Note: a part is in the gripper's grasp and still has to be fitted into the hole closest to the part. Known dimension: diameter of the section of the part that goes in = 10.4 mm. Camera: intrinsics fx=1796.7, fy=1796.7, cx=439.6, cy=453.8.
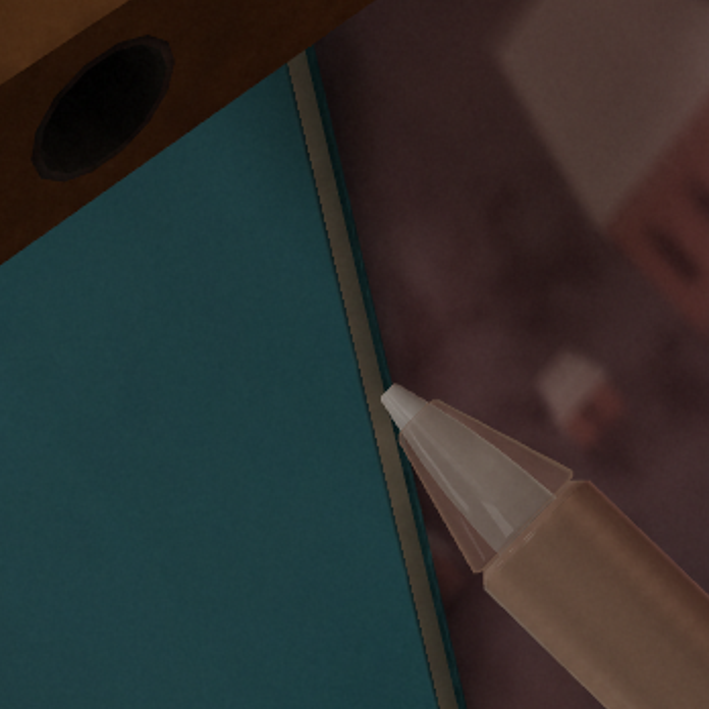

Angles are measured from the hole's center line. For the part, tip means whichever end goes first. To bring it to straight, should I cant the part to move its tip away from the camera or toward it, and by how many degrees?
Tip away from the camera, 7.3°

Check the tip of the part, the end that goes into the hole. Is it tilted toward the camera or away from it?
Toward the camera

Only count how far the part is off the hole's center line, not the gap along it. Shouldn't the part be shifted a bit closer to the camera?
Yes

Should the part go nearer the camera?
Yes
